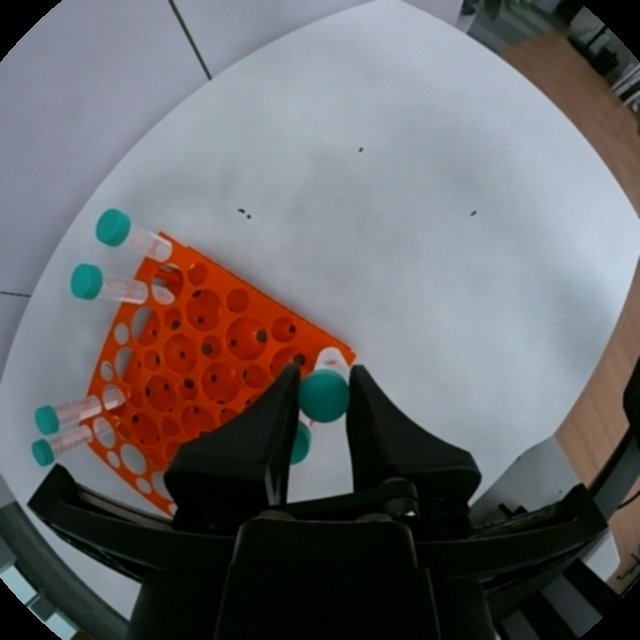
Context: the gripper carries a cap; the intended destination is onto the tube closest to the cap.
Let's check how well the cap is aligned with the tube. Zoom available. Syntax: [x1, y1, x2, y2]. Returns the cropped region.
[270, 330, 390, 450]
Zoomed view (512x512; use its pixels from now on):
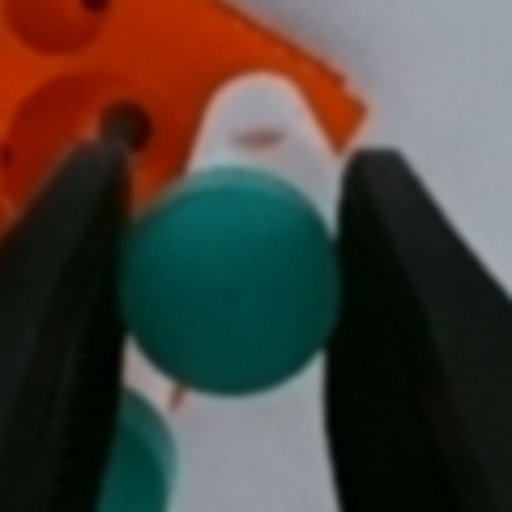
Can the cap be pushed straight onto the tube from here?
No. Move the cap 3.5 mm right and 6.4 mm up in the image. Then push it straight on.
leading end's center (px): (230, 270)
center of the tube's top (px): (265, 207)
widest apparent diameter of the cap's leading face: 214 px
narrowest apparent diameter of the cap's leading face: 205 px
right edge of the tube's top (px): (351, 206)
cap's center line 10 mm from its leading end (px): (230, 294)
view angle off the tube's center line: 11°
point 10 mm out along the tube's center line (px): (267, 227)
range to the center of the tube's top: 12.0 cm
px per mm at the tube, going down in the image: 9.9
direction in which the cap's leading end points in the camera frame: [0.01, 0.04, 1.00]
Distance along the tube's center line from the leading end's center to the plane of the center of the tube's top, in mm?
Unclear when looking along the axis: about 0 to 10 mm. A side view would help.
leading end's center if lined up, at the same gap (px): (265, 207)
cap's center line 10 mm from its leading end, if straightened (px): (229, 296)
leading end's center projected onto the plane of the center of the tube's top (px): (230, 269)
